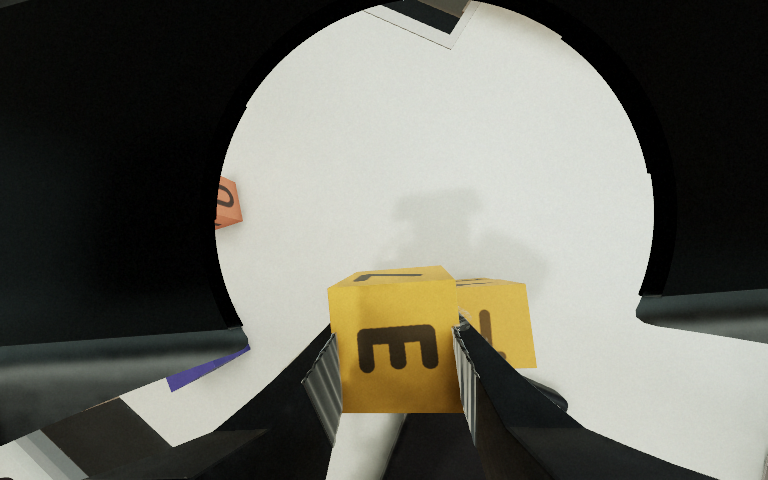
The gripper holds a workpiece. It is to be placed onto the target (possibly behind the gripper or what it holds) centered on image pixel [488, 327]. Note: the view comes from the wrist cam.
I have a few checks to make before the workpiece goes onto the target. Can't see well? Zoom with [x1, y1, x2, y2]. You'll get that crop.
[110, 80, 510, 480]
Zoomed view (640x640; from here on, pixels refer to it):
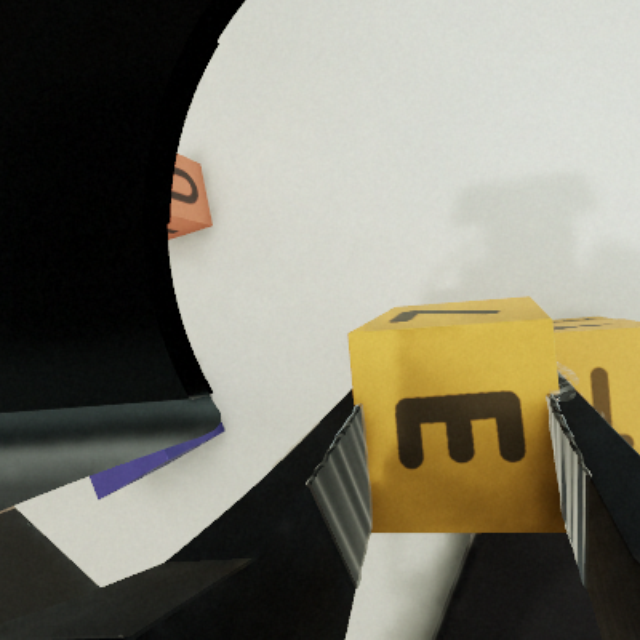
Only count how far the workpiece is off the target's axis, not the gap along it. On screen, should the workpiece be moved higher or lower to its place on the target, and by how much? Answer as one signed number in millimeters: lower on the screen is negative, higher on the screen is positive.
-11.2 mm
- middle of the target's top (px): (605, 395)
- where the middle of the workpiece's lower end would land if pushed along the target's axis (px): (469, 362)
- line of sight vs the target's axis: 19°
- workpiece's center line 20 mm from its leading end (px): (463, 388)
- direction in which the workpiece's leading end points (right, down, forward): [0.13, 0.00, 0.99]
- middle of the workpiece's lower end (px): (467, 369)
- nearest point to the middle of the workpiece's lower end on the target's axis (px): (619, 407)
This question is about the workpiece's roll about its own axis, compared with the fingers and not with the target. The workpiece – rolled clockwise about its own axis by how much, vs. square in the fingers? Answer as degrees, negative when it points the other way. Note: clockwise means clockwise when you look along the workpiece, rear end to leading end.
1
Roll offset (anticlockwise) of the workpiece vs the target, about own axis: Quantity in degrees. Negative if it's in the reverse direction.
0
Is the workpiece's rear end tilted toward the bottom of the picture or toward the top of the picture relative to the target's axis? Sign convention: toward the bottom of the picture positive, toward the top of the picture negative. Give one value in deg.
6
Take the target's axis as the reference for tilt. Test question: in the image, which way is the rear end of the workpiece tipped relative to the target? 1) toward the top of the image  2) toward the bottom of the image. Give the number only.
2
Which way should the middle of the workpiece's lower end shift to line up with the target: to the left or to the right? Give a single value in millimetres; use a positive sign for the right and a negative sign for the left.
51.7
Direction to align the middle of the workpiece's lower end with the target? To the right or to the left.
right
